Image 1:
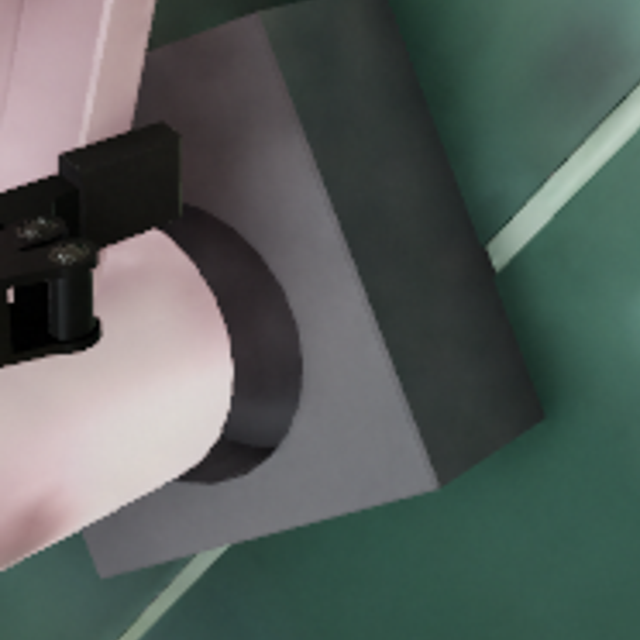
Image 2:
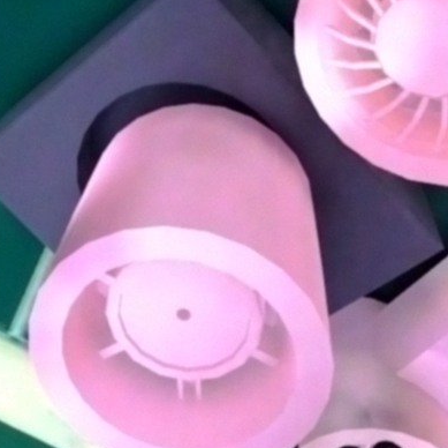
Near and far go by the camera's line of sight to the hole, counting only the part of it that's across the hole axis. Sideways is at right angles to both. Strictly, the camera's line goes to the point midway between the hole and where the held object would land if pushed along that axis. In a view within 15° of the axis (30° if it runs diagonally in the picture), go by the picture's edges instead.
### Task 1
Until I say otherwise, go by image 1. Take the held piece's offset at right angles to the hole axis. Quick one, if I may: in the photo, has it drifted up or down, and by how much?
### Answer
Up, 5 mm
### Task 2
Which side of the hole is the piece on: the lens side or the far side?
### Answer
the far side
